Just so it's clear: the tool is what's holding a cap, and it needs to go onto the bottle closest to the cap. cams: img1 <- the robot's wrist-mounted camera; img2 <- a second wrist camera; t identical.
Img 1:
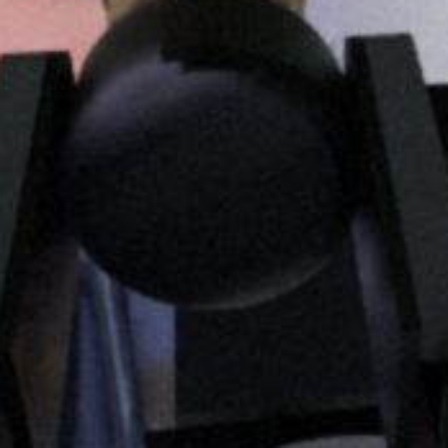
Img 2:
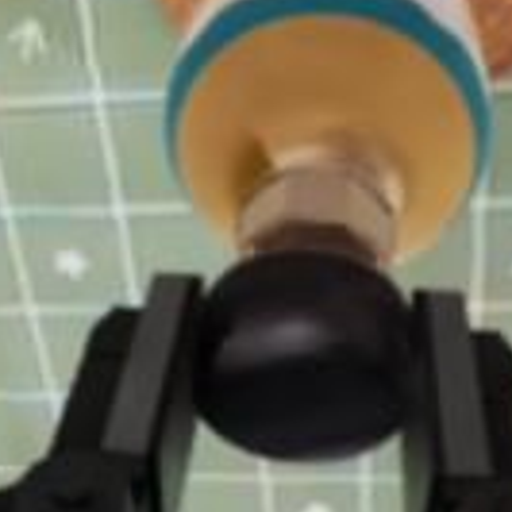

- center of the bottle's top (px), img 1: (206, 53)
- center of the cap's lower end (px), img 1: (210, 99)
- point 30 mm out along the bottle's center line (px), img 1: (214, 266)
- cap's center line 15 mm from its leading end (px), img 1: (211, 179)
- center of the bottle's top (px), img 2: (313, 278)
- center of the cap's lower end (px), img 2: (307, 311)
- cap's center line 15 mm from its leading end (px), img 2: (301, 395)
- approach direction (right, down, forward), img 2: [0.11, -0.50, 0.86]
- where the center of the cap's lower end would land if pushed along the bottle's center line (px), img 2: (311, 280)
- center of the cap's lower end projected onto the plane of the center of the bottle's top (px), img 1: (208, 51)
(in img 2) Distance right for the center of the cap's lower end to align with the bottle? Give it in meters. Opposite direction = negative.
0.000
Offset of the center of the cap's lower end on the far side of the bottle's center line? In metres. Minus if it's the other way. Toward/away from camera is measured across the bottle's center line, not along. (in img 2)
0.000
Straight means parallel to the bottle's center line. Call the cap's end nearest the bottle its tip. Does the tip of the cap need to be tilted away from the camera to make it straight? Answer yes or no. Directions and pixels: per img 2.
yes
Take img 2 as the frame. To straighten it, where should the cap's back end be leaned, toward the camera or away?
It should be leaned toward the camera.
